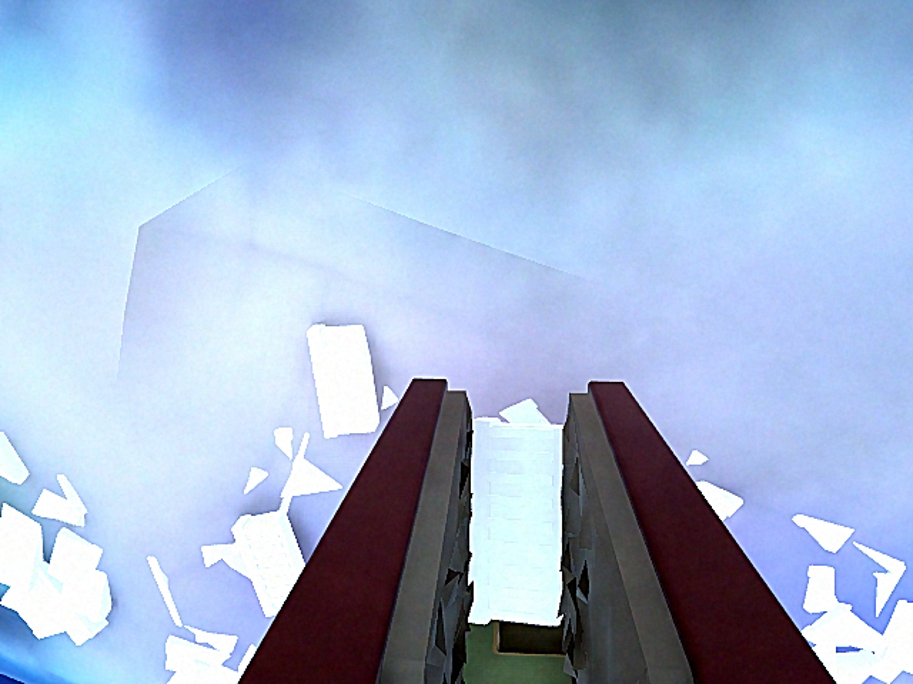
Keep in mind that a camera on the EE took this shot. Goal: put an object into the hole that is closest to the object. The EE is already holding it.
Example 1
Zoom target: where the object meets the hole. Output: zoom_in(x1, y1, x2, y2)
zoom_in(360, 254, 790, 684)
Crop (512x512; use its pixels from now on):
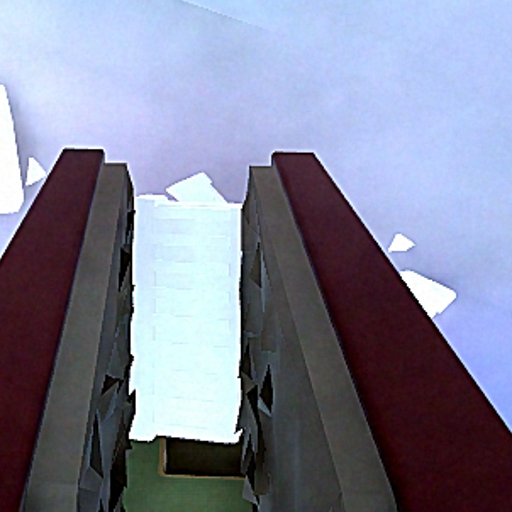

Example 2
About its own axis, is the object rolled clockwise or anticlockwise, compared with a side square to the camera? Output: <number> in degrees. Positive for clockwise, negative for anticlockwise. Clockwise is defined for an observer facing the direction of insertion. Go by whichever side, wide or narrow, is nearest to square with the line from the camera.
+10.8

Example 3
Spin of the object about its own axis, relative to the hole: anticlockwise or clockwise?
Clockwise

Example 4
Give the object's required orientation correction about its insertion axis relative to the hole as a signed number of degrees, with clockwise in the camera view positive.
-10.7°

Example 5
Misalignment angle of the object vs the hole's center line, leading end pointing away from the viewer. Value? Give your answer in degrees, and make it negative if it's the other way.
-18.6

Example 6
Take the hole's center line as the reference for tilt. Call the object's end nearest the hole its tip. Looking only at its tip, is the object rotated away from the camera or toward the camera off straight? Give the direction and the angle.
Toward the camera, 18.6°

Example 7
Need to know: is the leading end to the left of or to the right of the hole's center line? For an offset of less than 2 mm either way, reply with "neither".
Left

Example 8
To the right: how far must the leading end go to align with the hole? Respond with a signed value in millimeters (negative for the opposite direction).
+3

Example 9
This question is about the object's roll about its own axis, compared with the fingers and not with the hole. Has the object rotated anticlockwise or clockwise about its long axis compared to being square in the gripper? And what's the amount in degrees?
Clockwise, 12.5°

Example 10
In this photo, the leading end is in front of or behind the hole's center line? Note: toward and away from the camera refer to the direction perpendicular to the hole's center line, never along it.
In front
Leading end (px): x=185, y=436
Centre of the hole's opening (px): x=217, y=455
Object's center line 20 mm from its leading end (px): x=188, y=203
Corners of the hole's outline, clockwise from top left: x=165, y=433, x=268, y=436, x=274, y=478, x=163, y=474
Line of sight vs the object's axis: 70.7°
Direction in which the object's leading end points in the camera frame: [-0.02, 1.00, -0.05]
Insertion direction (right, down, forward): [0.03, 0.96, 0.27]
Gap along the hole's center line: 9 mm
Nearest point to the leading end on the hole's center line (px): x=217, y=378
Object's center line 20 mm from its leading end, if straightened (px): x=183, y=222
